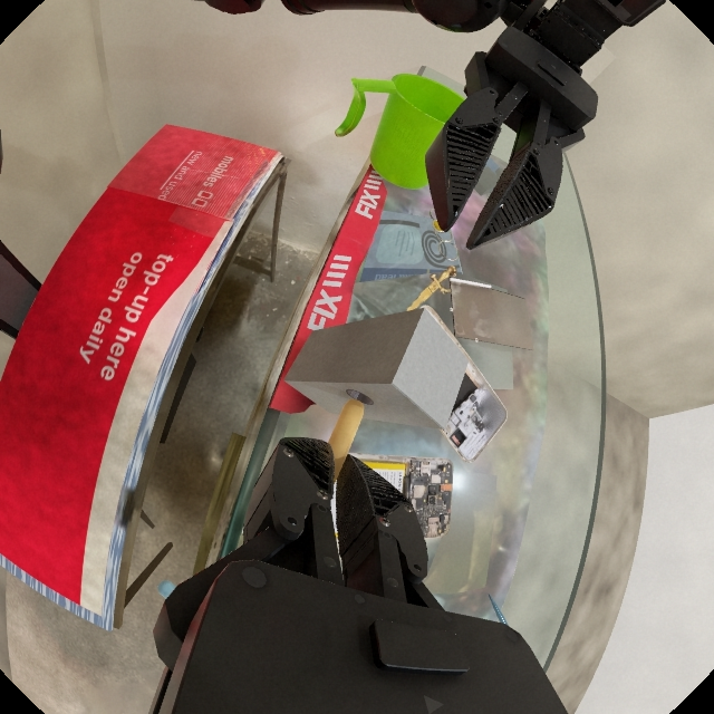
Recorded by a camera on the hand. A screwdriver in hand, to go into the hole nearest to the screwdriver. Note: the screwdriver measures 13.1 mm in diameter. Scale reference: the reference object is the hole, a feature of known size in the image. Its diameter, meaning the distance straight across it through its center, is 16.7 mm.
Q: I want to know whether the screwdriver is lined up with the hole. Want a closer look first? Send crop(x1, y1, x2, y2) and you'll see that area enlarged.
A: crop(280, 370, 400, 490)
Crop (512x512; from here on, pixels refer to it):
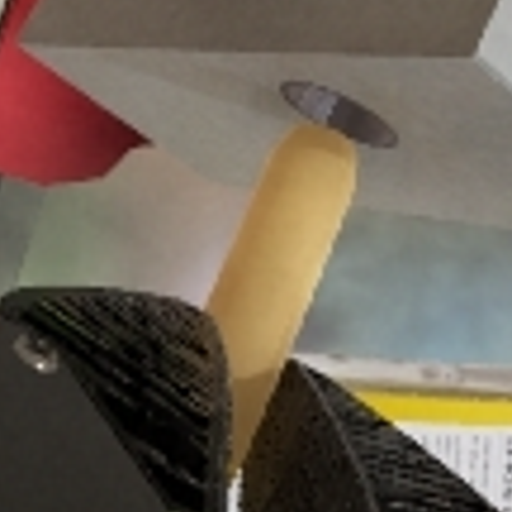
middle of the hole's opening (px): (339, 115)
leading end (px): (324, 142)
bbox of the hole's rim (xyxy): [287, 84, 391, 144]
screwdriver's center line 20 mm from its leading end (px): (275, 261)
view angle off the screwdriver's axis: 63°
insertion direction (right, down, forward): [0.42, -0.82, 0.38]
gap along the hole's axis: 4 mm
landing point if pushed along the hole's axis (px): (335, 119)
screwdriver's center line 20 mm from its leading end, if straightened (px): (264, 264)
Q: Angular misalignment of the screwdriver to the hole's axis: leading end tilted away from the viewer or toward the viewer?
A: away
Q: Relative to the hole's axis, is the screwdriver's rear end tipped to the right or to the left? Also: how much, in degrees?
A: 3° right
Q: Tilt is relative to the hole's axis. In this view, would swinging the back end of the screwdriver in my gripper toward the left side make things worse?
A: No
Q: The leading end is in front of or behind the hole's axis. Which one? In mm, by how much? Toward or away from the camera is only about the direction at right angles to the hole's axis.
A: Hard to tell from this view: somewhere between 2 mm in front and 9 mm behind. A closer look or another angle would help.
